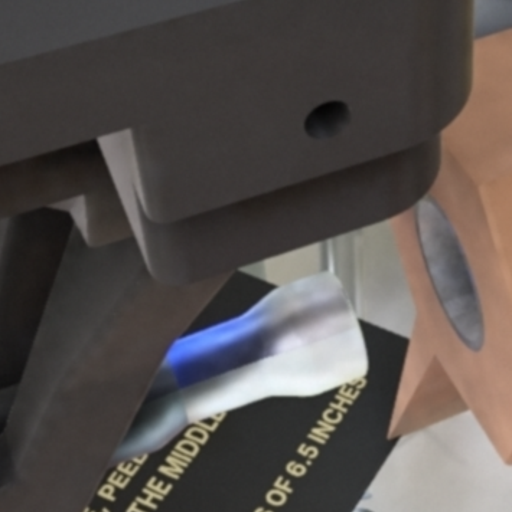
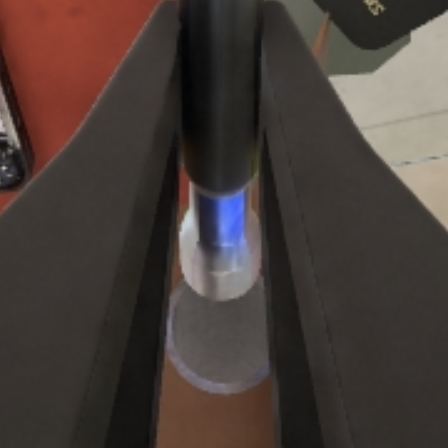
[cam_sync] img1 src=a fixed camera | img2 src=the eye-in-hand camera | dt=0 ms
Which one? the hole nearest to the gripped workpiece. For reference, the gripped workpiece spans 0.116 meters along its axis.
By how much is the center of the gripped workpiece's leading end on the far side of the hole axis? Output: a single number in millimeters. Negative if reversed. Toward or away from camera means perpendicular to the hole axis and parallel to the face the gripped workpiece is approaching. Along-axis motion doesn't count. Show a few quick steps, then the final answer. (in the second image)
The second image: leading end at [220, 260], hole at [224, 323]
The first image: leading end at [347, 322], hole at [448, 270]
Let g be the gap along the axis, d the offset away from the second image's camera, and s the offset to the right in the second image
s ≈ -0.5 mm
In the second image it looks 7.6 mm out along the axis: 0.49 g + 0.87 d = 7.6
In the first image it looks 12.3 mm out along the axis: 0.97 g + 0.2 d + 0.15 s = 12.3
Solving: g = 12.4 mm, d = 1.8 mm
=> 1.8
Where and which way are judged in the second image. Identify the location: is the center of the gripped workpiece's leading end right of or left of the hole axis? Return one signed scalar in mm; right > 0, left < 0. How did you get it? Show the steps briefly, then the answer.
Leading end at [220, 260], hole at [224, 323]
Gap along the axis ≈ 12.4 mm
Pushed straight in, it lands at [221, 310]
Its miss has a component of 3.4 px left
Scale that way ≈ 6.3 px/mm
Offset = 3.4 / 6.3 = 0.5 mm
=> -0.5
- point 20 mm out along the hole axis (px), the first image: [279, 332]
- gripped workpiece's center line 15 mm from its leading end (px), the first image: [217, 370]
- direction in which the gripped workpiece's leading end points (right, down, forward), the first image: [0.89, -0.29, 0.34]
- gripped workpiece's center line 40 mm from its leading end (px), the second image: [220, 66]
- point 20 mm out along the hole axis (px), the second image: [224, 239]
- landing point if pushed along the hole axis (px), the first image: [450, 284]
